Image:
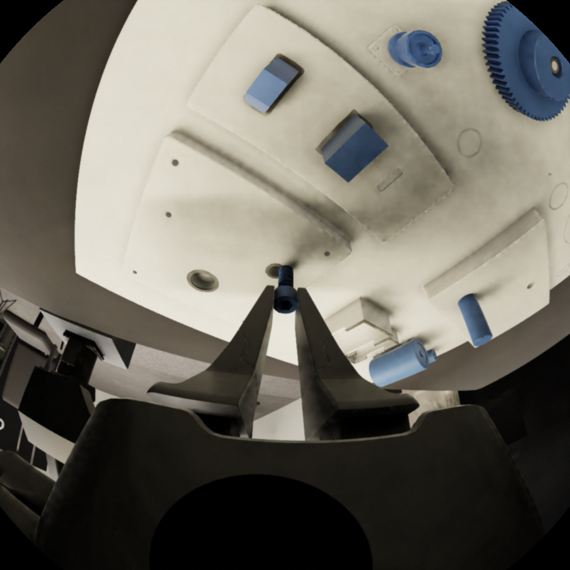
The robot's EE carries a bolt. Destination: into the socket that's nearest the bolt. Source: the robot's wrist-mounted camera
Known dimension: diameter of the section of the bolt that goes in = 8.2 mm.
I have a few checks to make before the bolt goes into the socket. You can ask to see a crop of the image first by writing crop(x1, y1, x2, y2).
crop(230, 230, 330, 330)
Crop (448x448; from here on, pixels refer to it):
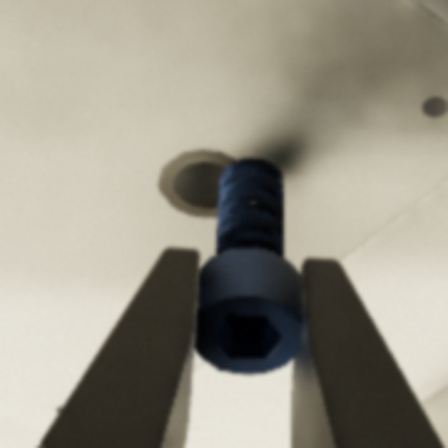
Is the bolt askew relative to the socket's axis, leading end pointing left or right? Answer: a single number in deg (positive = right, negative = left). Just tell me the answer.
0
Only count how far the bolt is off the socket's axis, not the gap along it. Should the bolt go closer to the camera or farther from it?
Farther
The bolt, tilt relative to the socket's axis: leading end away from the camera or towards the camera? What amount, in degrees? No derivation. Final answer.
8° away
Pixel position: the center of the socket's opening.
(206, 185)
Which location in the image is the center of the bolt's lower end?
(251, 180)
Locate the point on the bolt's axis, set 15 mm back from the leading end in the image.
(249, 257)
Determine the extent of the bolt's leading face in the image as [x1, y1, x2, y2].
[219, 154, 283, 204]
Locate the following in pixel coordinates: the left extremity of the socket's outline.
(173, 183)
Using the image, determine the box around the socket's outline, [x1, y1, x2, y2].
[173, 161, 240, 208]
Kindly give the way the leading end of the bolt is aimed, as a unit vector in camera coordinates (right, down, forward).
[0.02, -0.66, 0.75]
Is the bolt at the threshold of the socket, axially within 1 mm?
yes
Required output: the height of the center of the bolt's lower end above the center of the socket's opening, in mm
1.0
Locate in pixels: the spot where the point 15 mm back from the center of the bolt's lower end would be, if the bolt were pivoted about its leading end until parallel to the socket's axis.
(248, 270)
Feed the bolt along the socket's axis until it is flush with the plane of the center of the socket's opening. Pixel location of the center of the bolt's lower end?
(251, 174)
